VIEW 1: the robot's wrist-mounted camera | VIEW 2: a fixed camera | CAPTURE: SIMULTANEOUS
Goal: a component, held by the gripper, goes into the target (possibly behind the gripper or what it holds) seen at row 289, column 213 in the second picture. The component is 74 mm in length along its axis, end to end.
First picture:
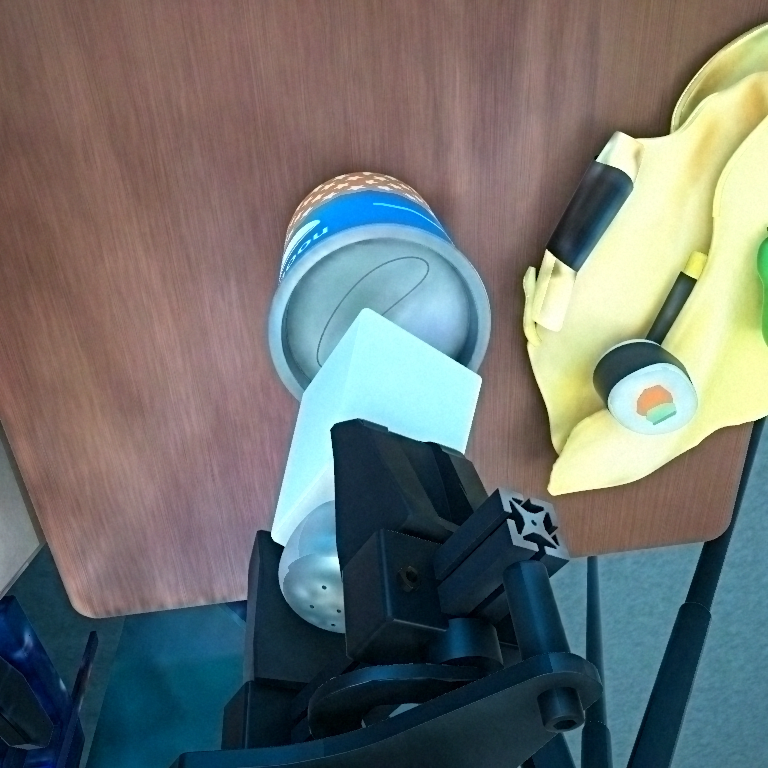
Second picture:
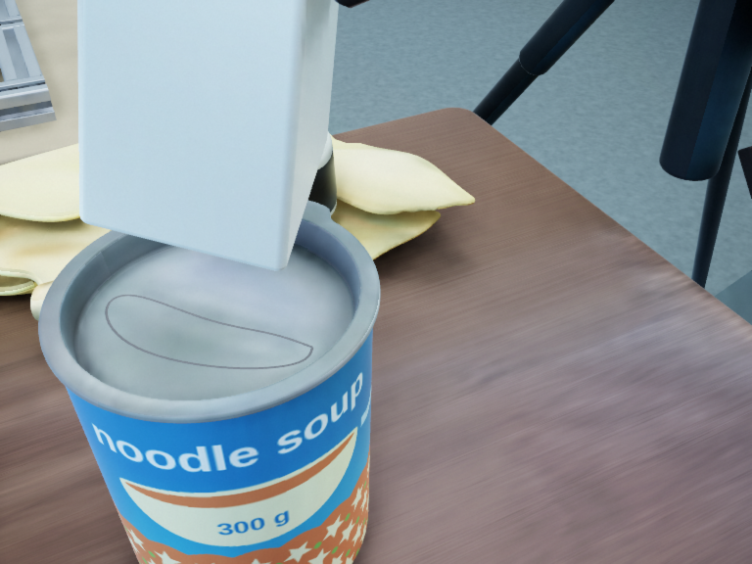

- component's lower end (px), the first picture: [390, 385]
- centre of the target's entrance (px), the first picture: [381, 334]
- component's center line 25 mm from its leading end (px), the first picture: [376, 444]
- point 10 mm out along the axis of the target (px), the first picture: [385, 349]
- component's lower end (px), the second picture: [213, 178]
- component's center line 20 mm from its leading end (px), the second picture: [217, 88]
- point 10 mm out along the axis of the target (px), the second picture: [206, 249]
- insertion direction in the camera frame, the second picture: [0.01, 0.77, 0.63]
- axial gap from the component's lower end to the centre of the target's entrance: 25 mm
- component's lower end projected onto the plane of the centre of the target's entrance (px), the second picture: [230, 285]
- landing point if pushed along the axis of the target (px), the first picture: [380, 345]
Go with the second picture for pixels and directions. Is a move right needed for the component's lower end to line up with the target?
no
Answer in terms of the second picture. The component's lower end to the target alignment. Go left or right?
left
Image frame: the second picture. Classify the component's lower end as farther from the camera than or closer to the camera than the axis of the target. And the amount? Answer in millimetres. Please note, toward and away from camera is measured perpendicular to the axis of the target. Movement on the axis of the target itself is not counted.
0 mm
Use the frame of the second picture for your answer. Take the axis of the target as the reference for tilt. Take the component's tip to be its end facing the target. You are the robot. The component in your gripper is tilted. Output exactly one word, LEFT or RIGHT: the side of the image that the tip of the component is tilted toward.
LEFT
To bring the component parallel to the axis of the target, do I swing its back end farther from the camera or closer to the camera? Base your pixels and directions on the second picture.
farther
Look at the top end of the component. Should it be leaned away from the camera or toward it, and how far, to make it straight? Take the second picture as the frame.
Away from the camera, 14 degrees
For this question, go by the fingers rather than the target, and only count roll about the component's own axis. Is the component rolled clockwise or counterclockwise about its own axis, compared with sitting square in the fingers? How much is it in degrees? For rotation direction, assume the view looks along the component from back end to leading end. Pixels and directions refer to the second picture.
2 degrees clockwise
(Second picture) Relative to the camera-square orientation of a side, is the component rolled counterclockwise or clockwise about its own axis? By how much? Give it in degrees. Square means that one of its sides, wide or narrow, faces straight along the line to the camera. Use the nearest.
15 degrees clockwise
